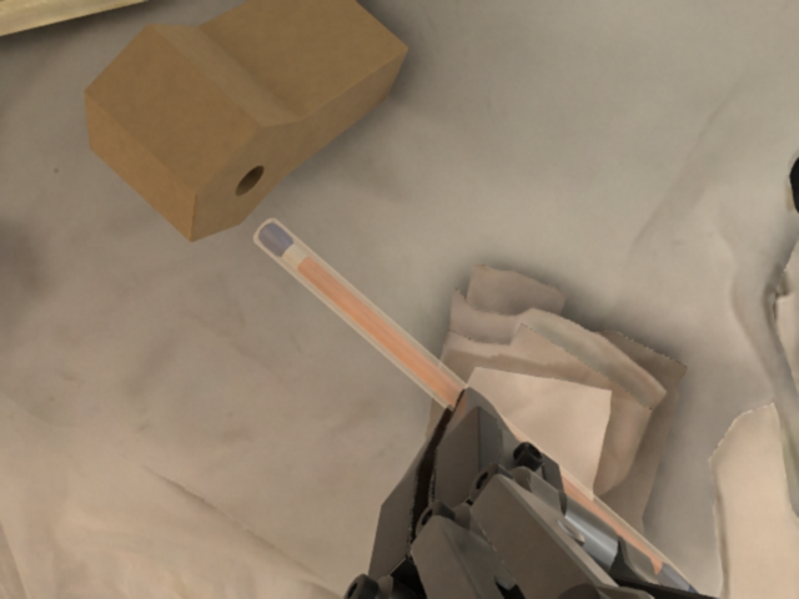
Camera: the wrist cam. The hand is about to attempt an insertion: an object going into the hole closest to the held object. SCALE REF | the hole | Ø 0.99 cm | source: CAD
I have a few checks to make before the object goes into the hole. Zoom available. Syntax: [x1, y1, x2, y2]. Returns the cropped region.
[170, 110, 390, 330]
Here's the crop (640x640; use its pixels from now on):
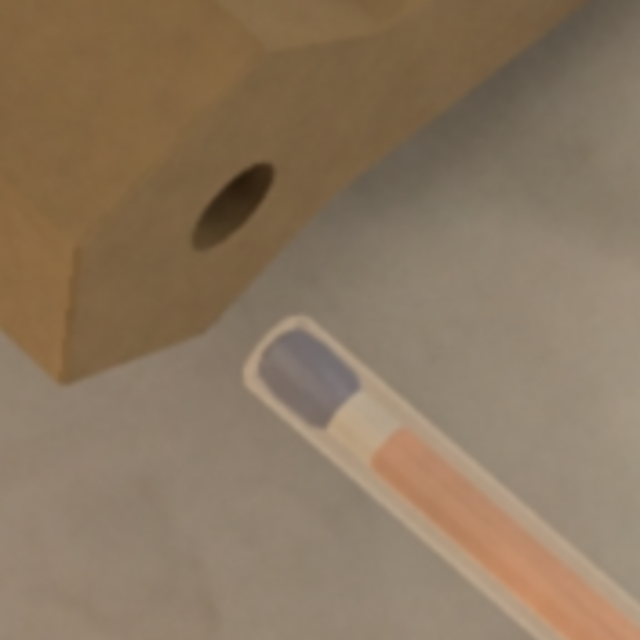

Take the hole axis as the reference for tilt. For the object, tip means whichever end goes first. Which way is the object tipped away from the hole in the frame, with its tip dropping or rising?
dropping

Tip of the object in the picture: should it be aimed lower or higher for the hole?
higher

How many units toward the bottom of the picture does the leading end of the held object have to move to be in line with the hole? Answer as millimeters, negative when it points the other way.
-6.5

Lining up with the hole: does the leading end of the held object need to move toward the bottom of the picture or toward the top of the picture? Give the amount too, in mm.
6.5 mm up

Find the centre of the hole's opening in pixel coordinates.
[233, 206]

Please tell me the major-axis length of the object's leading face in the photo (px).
92

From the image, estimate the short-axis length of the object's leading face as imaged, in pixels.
25

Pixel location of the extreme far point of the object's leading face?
[280, 353]

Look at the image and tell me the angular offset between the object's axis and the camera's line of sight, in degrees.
75

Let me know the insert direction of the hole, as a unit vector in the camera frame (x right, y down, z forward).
[-0.74, -0.67, 0.07]

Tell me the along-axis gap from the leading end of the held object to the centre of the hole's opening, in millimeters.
11.1

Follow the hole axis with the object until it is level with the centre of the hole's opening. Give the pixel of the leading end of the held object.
[175, 258]
